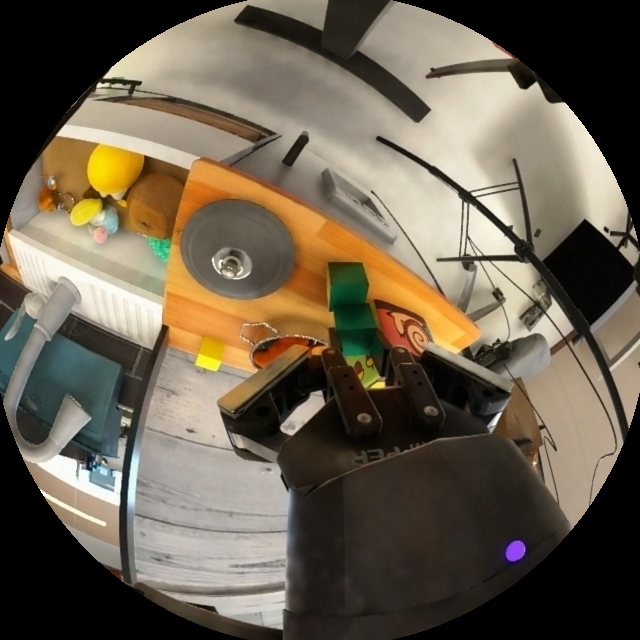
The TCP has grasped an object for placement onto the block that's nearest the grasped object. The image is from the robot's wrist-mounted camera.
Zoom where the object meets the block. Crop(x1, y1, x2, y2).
crop(300, 270, 410, 380)
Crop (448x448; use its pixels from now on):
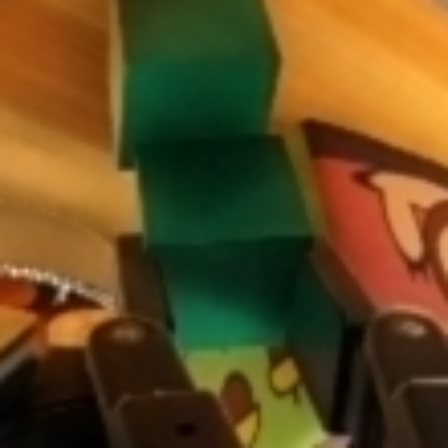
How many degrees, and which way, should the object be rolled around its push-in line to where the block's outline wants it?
4° clockwise.
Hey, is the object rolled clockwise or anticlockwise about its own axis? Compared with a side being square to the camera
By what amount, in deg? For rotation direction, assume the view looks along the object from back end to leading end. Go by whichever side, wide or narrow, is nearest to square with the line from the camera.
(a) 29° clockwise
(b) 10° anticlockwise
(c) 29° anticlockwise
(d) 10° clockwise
d
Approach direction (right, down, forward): [-0.04, -0.76, 0.65]
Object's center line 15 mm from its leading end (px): (218, 244)
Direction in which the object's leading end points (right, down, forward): [-0.03, -0.65, 0.76]
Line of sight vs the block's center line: 45°
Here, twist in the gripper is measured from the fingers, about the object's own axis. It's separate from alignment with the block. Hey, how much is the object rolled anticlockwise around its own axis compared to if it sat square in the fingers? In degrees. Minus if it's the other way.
5
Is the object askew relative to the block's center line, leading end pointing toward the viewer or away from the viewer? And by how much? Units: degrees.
9° away
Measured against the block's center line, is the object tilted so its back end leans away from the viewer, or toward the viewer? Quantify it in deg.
9° toward
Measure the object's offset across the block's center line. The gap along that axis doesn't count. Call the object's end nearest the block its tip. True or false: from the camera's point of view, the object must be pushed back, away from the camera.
False
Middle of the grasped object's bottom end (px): (208, 194)
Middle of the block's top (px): (196, 118)
